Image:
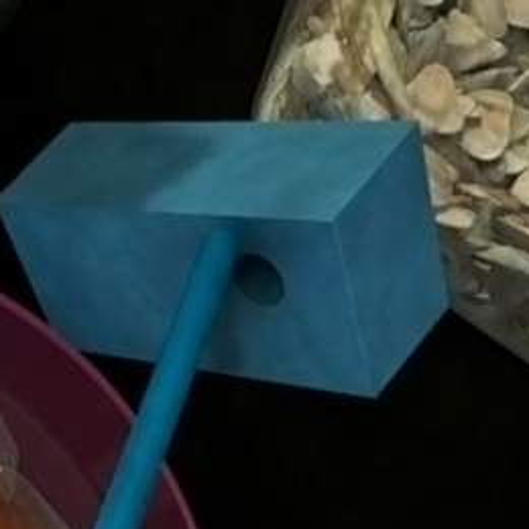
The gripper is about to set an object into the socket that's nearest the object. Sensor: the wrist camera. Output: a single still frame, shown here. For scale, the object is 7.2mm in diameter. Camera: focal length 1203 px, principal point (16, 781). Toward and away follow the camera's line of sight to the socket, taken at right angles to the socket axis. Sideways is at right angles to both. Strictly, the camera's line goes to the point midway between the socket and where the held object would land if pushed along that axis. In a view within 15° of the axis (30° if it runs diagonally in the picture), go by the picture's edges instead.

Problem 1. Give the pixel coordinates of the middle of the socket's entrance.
(258, 280)

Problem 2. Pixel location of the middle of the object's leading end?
(222, 240)

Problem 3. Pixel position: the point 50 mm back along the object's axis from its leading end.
(145, 451)

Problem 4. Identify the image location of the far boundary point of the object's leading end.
(213, 251)

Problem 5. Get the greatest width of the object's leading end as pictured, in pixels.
37 px

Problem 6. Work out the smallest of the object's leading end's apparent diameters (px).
29 px

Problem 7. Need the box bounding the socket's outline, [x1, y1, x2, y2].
[232, 252, 284, 306]

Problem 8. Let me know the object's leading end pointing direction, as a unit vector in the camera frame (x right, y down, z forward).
[0.33, -0.89, 0.31]

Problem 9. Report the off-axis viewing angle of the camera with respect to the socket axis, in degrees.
52°

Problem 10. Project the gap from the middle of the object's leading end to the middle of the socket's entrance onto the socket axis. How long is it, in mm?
3 mm

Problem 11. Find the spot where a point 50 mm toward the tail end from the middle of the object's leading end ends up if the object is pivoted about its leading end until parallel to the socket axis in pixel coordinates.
(65, 416)

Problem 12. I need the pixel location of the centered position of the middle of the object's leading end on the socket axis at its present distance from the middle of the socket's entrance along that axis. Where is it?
(249, 290)

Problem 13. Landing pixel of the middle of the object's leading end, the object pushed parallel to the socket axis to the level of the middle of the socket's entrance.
(231, 230)

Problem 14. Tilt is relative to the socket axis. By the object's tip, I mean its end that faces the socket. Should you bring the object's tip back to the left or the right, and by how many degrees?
The right, 17°

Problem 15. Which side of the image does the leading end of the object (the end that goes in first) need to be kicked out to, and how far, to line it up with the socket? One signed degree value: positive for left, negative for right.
-17°

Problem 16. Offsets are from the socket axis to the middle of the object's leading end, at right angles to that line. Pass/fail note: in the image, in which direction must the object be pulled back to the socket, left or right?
Right

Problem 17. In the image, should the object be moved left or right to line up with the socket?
Right

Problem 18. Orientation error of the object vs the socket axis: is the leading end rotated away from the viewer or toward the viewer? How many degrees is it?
Away, 7°

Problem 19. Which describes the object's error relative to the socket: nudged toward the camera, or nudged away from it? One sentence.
It's nudged toward the camera.

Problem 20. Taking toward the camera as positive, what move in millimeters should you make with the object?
-5 mm

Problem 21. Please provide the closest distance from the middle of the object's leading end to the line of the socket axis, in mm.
11 mm
